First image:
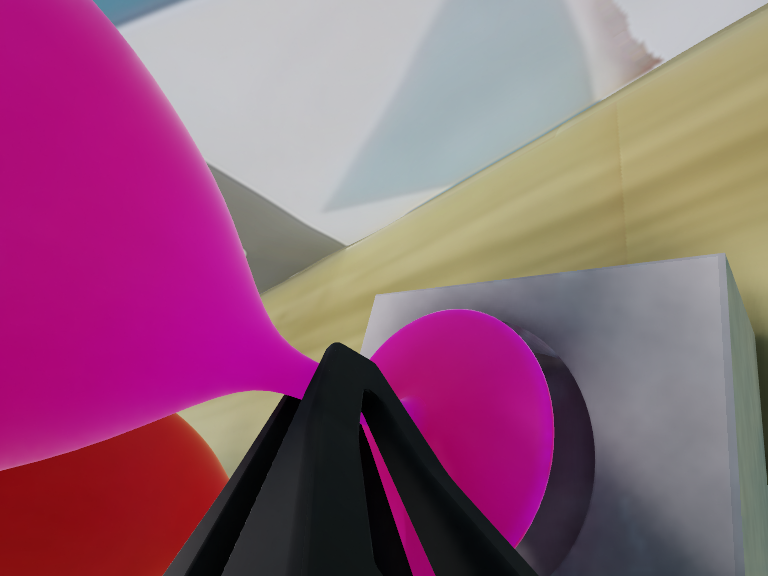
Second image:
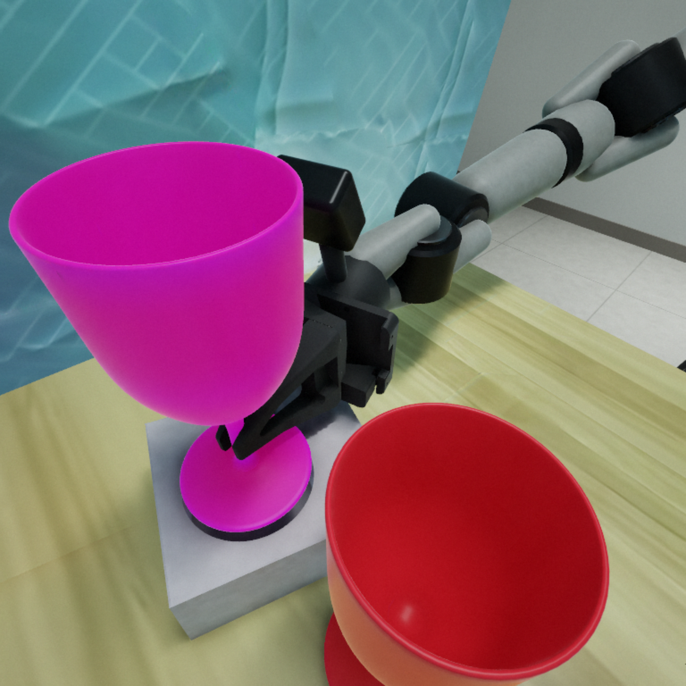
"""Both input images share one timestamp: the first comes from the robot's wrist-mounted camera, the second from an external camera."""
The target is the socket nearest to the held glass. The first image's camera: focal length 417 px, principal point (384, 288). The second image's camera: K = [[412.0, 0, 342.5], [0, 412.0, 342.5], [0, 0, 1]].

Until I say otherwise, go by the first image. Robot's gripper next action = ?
Swing the held glass's tail end 3° toward the bottom of the picture and 3° nearer to the camera, pivoting on its leading end. Move the held glass 1.6 mm nearer to the camera. Then guide it straight in.
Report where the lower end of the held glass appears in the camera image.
(425, 431)
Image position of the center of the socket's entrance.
(454, 441)
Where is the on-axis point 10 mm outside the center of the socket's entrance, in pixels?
(434, 434)
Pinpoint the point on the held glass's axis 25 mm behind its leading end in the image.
(362, 404)
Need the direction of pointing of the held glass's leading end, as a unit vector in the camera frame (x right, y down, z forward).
[0.69, 0.47, 0.56]
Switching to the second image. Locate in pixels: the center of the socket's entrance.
(249, 475)
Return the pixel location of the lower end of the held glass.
(247, 466)
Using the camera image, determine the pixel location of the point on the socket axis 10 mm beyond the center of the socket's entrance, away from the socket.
(247, 466)
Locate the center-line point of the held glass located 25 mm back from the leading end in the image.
(240, 443)
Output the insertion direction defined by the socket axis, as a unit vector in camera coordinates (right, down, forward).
[-0.05, 0.75, 0.66]
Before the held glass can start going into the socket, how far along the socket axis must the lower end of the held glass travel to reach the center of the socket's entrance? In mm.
12.2 mm
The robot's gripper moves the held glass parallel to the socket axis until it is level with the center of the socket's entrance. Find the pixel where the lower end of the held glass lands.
(249, 477)
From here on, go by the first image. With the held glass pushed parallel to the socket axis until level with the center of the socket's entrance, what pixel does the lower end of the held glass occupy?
(450, 440)
